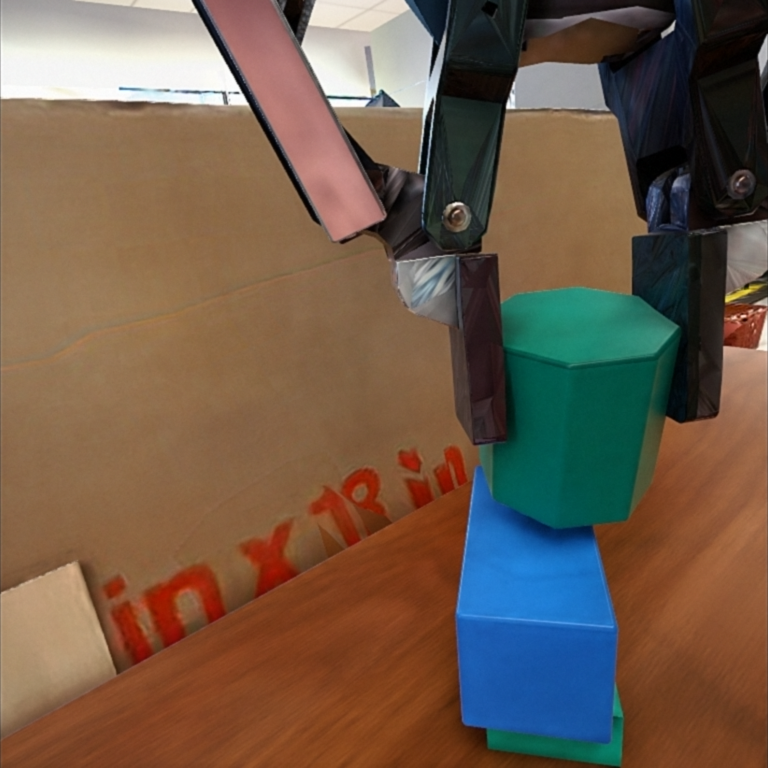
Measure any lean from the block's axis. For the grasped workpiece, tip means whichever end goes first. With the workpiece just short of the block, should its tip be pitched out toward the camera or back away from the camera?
Out toward the camera
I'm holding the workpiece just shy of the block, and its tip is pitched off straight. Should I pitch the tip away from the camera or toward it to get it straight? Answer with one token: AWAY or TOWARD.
TOWARD
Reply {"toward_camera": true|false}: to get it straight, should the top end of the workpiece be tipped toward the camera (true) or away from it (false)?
{"toward_camera": false}
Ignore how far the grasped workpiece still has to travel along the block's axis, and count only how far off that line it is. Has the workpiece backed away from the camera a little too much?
Yes
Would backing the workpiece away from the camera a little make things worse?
Yes
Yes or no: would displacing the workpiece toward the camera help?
Yes
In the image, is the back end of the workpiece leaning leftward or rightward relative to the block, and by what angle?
Rightward, 3°
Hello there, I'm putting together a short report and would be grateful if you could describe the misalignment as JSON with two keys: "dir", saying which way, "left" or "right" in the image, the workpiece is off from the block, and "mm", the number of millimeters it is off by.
{"dir": "right", "mm": 7.4}
